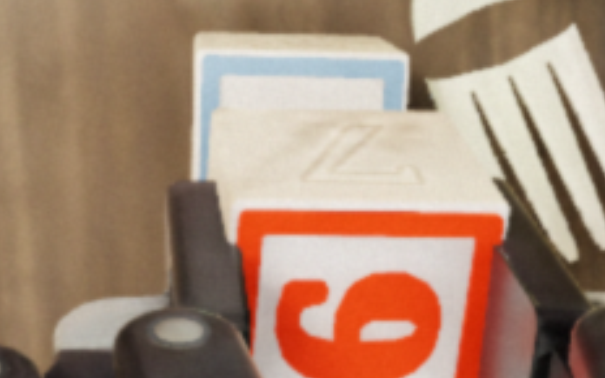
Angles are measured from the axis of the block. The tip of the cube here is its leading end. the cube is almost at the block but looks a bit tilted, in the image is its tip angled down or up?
its tip is angled up.

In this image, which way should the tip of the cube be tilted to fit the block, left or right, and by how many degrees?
Right, 3 degrees

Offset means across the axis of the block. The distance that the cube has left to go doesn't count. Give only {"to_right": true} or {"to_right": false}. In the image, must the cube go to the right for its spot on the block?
{"to_right": false}

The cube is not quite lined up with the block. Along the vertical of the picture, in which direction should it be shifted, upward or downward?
Upward

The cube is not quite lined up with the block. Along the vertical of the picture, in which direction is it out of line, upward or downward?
Downward

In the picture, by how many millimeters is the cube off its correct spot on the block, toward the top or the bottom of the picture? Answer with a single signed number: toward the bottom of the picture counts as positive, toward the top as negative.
+5 mm

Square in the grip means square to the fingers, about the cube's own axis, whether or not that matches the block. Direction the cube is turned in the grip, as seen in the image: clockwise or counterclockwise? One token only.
clockwise

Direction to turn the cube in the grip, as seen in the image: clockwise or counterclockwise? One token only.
counterclockwise

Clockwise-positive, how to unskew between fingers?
-2°
